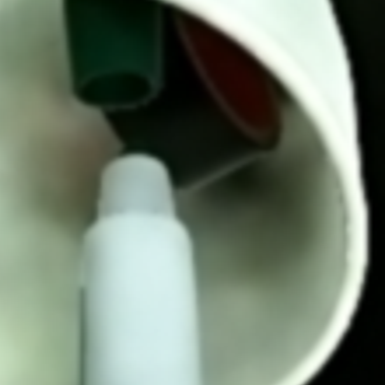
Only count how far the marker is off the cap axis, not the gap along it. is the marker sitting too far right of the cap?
yes

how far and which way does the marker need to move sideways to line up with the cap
2.9 mm left

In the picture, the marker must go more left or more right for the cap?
More left

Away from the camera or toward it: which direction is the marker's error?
Toward the camera.

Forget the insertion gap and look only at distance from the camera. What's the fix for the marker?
Move it away from the camera.

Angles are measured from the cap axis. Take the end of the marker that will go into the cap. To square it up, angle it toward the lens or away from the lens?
Toward the lens
